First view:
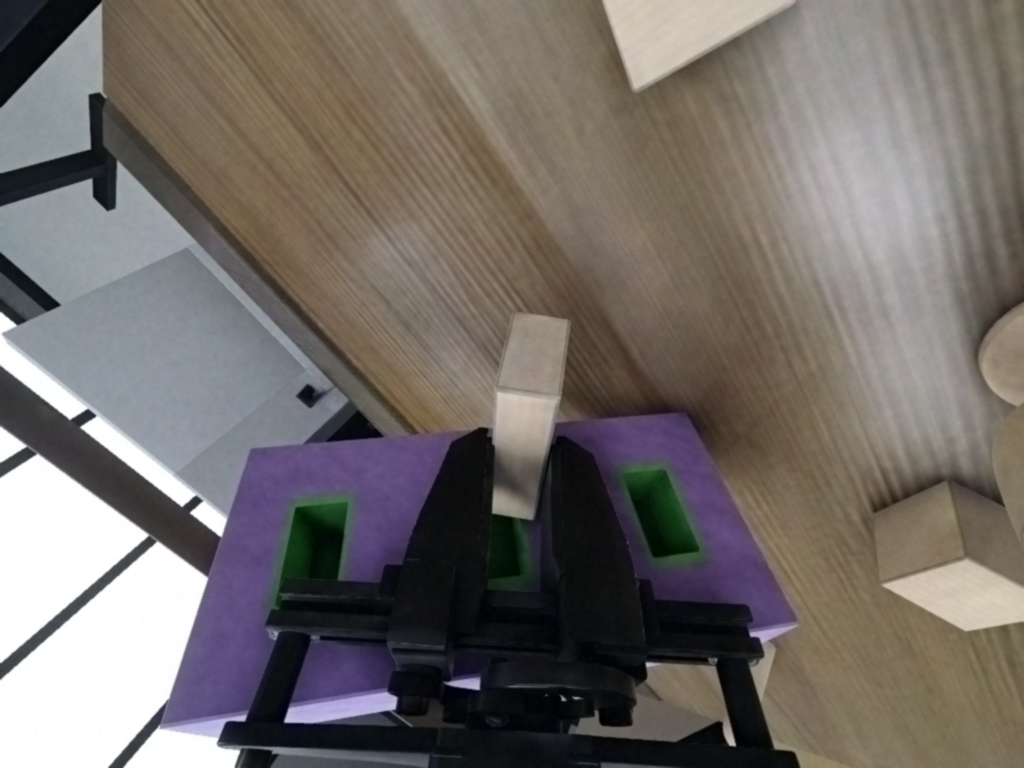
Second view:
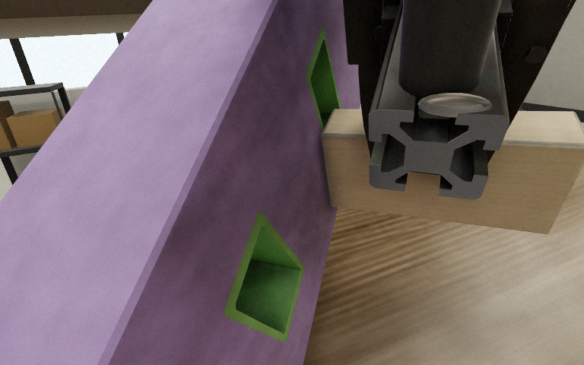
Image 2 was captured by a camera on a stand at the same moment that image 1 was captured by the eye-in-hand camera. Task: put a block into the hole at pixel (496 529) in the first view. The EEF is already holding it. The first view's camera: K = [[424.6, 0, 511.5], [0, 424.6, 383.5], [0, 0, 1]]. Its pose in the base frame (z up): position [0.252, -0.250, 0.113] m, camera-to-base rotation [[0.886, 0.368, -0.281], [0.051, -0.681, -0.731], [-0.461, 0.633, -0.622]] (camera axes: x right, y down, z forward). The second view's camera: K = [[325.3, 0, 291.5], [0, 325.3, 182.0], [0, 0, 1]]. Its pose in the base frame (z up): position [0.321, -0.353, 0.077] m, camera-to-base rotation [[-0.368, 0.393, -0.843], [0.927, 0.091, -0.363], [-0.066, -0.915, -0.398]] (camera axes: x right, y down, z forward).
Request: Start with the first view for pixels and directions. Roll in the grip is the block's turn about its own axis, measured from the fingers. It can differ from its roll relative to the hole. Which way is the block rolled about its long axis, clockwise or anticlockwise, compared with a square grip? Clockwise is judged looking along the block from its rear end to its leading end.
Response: Clockwise
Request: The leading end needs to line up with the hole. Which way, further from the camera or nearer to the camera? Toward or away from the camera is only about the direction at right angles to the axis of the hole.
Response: Nearer
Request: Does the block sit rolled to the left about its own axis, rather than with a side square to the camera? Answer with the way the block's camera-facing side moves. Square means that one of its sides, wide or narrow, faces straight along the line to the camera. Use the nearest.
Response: Yes
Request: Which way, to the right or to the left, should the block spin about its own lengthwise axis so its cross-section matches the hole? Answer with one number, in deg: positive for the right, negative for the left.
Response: 17
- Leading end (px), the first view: (518, 479)
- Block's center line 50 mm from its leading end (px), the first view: (531, 380)
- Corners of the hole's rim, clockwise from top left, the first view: (467, 489), (514, 484), (529, 574), (474, 581)
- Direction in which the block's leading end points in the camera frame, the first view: [-0.06, 0.68, 0.73]
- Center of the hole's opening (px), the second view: (327, 99)
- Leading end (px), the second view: (331, 159)
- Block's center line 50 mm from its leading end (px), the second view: (512, 171)
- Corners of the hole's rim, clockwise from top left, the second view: (324, 37), (340, 113), (330, 151), (309, 80)
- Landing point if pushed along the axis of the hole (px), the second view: (330, 158)
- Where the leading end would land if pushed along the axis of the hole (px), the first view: (518, 479)
